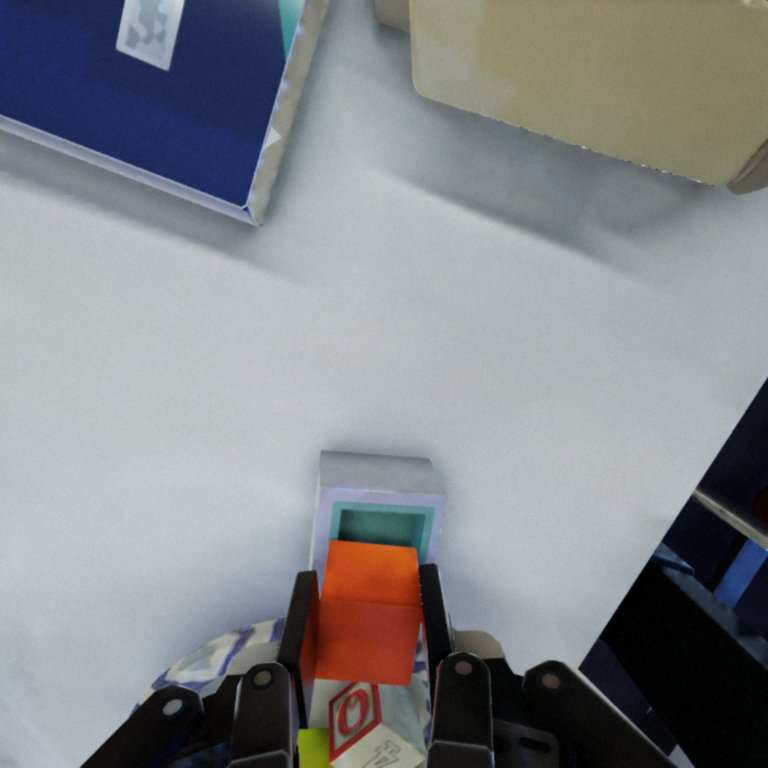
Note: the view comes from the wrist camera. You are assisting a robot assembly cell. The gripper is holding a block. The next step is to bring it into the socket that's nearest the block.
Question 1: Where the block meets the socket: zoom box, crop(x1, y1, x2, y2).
crop(280, 430, 520, 670)
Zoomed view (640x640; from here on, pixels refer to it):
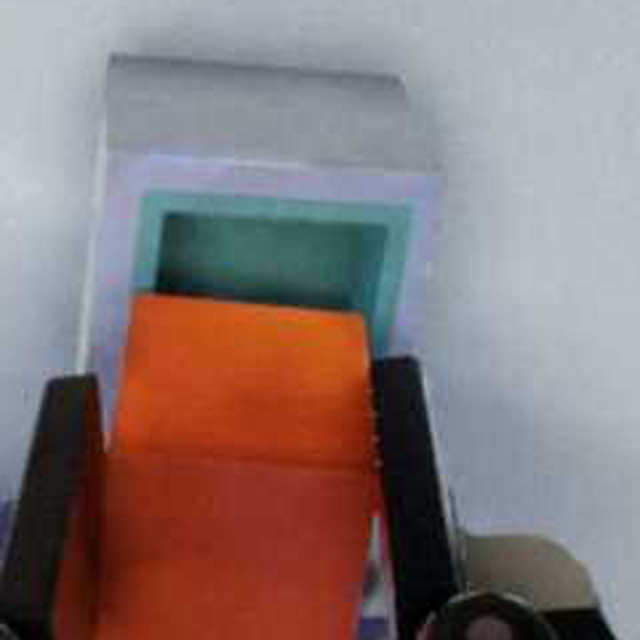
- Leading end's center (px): x=236, y=396
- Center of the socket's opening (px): x=263, y=316
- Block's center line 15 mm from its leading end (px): x=233, y=478
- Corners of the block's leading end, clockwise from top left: x=133, y=289, x=363, y=311, x=333, y=497, x=113, y=477
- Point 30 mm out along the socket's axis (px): x=289, y=469
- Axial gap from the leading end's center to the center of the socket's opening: 7.7 mm
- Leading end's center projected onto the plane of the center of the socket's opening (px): x=231, y=360
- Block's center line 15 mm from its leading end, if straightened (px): x=246, y=475
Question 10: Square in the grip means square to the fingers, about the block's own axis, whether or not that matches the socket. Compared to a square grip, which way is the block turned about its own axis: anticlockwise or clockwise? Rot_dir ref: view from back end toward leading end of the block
Clockwise
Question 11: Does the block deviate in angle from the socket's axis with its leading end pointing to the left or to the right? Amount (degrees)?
6° right
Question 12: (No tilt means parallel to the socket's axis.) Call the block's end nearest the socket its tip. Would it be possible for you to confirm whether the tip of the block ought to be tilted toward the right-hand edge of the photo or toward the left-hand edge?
It ought to be tilted toward the left-hand edge.
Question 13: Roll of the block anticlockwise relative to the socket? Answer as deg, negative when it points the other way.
+1
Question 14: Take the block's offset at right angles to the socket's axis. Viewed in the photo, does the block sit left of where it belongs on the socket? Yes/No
Yes
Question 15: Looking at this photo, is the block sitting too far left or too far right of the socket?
It's sitting too far left.
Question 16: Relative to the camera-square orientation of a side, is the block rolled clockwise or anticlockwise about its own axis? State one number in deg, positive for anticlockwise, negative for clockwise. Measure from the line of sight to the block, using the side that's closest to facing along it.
-5
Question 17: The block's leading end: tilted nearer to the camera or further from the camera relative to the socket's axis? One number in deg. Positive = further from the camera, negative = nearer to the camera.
0
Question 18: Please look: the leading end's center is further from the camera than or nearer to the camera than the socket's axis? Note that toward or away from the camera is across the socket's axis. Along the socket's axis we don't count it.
Further
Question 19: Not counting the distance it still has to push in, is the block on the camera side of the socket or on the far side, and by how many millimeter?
On the far side, 5.9 mm.
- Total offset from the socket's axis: 7.9 mm
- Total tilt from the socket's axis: 6°
